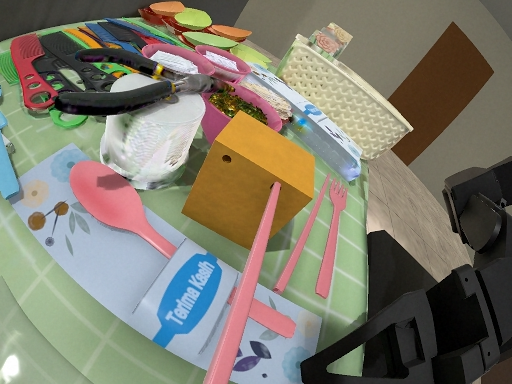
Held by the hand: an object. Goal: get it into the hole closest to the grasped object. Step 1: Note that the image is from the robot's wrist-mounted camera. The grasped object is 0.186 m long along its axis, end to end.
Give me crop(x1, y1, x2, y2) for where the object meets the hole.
crop(220, 150, 320, 250)
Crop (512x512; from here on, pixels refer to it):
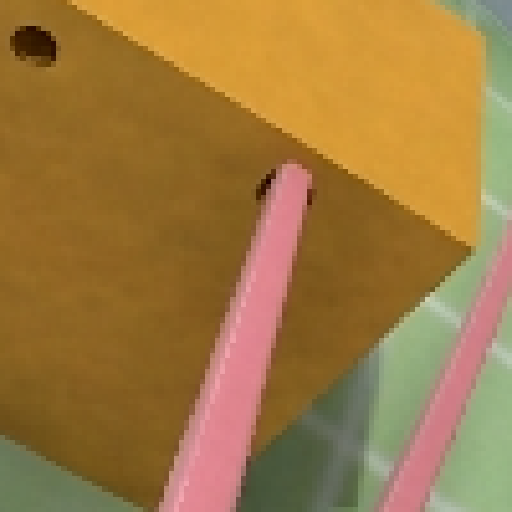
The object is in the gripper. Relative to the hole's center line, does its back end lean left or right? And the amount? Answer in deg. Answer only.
Left, 1°
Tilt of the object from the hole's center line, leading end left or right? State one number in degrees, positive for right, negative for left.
1
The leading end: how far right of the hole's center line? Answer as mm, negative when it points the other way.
0.4
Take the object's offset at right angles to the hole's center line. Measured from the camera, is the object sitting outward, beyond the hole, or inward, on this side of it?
Inward
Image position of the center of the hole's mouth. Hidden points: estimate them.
(284, 195)
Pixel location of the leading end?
(293, 177)
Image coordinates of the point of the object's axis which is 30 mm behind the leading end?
(225, 409)
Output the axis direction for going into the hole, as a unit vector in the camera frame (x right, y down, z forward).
[0.22, -0.62, 0.76]
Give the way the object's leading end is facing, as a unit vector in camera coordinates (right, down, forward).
[0.24, -0.61, 0.76]
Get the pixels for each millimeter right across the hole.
10.4
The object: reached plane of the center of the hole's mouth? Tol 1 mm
Yes
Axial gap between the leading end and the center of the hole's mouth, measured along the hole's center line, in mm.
0.3 mm
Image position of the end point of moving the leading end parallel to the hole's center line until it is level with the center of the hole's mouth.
(293, 175)
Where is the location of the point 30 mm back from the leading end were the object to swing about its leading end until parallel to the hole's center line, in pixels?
(234, 412)
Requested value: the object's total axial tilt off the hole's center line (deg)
1°
